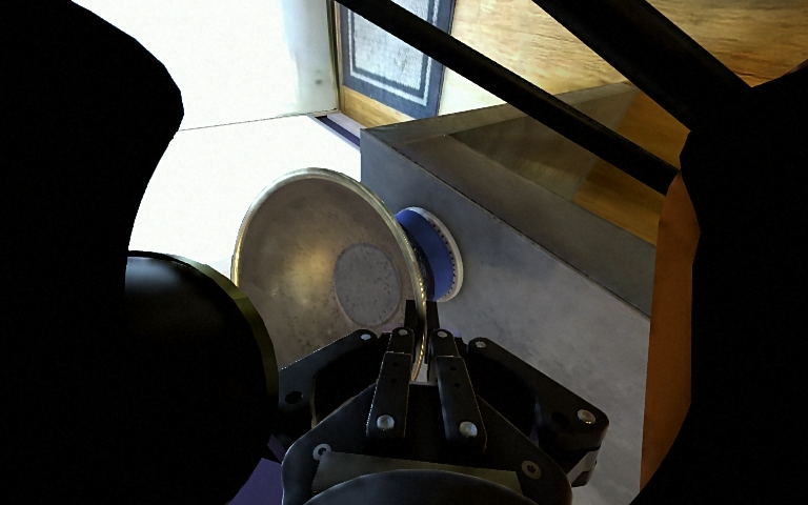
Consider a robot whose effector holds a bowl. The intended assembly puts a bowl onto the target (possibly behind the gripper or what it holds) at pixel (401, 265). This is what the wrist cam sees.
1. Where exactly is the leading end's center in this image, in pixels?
[364, 283]
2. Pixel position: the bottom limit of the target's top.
[423, 308]
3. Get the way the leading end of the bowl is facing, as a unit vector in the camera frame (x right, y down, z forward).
[0.49, -0.08, 0.87]
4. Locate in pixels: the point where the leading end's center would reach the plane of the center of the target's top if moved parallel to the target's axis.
[392, 269]
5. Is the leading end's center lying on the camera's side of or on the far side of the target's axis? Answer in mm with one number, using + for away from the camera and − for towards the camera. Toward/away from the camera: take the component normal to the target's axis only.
20
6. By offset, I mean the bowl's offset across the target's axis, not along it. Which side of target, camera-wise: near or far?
Far.
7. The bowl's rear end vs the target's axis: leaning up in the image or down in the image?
up
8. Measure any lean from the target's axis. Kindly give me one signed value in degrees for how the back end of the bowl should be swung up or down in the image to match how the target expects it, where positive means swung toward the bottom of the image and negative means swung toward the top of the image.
+7°
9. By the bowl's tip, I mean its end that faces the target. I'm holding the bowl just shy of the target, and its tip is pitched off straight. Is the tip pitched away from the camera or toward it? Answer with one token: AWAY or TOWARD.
AWAY
